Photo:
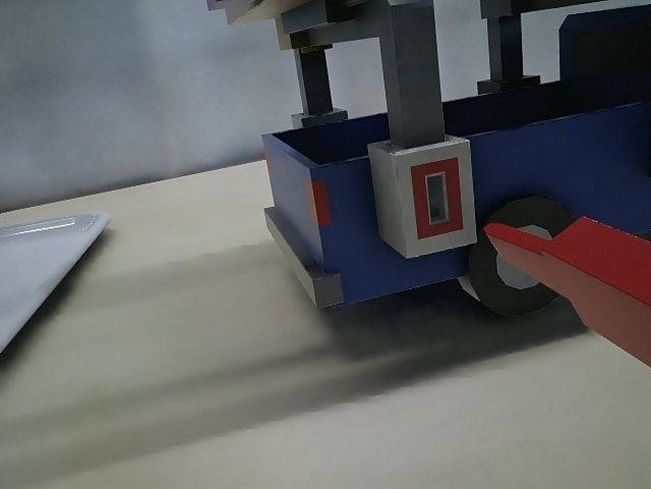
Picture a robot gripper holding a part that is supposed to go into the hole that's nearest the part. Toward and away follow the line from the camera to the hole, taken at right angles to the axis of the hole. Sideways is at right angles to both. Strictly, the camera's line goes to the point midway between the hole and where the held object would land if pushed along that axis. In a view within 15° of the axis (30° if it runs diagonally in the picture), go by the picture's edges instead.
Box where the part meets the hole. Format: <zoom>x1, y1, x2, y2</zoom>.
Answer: <zoom>370, 140, 560, 330</zoom>
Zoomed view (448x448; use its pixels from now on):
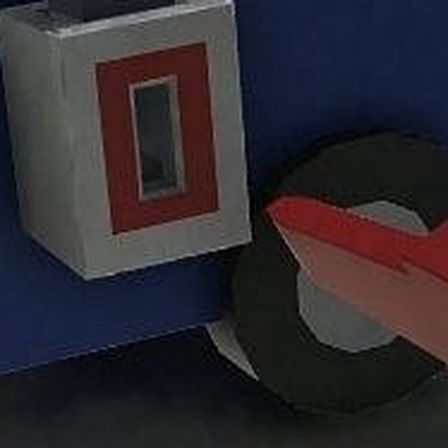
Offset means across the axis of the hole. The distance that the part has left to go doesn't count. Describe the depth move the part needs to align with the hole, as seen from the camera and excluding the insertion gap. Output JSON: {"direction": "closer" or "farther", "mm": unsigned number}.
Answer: {"direction": "closer", "mm": 0.8}
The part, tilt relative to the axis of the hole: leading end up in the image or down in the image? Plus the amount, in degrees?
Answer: 0 degrees
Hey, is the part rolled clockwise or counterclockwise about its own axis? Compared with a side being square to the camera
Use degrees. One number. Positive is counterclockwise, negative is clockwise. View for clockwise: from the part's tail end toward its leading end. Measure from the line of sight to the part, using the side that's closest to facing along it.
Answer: -25
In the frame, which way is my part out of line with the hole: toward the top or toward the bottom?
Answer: bottom
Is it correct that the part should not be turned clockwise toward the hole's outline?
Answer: No
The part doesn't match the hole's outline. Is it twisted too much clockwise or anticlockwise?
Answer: anticlockwise
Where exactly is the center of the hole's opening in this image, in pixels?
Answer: (158, 139)
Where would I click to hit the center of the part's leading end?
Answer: (286, 225)
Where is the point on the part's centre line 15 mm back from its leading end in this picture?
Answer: (368, 271)
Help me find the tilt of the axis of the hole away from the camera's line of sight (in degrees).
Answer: 27
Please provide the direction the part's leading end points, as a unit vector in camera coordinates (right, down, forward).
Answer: [-0.22, -0.28, 0.93]
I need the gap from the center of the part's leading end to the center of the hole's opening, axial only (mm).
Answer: 31.5
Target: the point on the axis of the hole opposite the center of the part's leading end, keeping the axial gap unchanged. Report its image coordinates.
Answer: (289, 206)
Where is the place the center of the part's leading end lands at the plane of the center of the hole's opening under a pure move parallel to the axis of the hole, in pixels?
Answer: (157, 155)
